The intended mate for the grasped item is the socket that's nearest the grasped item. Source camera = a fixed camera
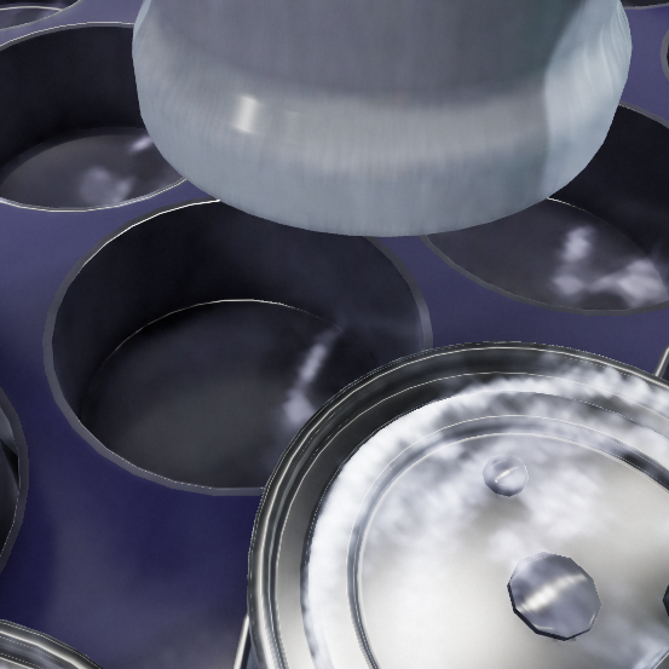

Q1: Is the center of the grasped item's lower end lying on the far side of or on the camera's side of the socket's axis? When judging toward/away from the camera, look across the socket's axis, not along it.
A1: Far side
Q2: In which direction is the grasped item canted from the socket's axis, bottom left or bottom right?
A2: Right
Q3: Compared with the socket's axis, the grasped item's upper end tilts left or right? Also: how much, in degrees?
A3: Left, 2°
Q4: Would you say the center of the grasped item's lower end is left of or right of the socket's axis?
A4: Right
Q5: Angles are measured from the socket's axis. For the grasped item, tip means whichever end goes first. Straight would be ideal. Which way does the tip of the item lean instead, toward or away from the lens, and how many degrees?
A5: Toward the lens, 3°
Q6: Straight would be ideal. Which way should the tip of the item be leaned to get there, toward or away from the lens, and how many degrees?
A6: Away from the lens, 3°
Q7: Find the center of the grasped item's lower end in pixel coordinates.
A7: (367, 88)
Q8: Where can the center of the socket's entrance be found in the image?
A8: (237, 324)
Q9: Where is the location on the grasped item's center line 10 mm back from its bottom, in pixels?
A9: (372, 27)
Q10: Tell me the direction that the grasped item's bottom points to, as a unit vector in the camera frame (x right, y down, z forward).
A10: [0.05, 0.66, 0.75]
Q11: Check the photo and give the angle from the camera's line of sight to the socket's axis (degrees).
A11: 39°
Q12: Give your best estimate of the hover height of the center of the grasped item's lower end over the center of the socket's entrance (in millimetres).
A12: 50.0 mm
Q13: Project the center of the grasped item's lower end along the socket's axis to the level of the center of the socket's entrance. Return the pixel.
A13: (337, 300)
